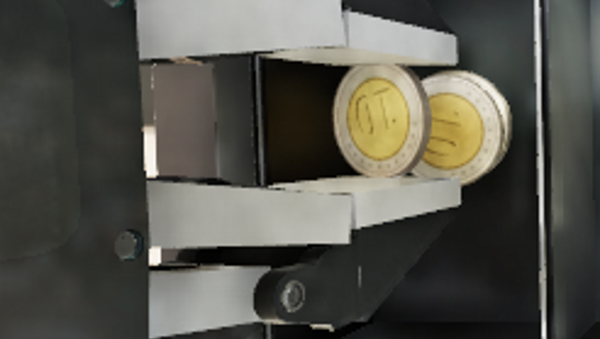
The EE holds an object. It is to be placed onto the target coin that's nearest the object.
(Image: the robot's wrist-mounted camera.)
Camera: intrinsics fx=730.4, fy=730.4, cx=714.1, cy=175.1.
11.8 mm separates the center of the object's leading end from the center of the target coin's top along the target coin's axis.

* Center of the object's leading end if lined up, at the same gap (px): (423, 130)
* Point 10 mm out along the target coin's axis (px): (427, 130)
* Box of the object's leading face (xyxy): [339, 58, 431, 179]
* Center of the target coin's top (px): (446, 131)
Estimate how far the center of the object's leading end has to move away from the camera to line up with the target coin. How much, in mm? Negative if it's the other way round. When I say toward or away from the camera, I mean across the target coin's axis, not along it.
-8.9
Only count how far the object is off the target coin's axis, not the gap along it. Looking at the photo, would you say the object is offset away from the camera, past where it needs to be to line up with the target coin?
Yes
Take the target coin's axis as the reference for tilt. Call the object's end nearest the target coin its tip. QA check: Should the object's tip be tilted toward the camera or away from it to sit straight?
The tip should be tilted 19° away from the camera.
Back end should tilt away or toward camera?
toward
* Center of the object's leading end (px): (384, 119)
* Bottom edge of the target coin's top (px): (445, 188)
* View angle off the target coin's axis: 23°
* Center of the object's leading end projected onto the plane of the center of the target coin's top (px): (409, 120)
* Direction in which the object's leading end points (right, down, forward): [0.38, -0.07, 0.92]
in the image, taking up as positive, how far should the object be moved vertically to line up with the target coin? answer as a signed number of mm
-2.2 mm
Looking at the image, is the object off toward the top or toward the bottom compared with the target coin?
It's off toward the top of the image.
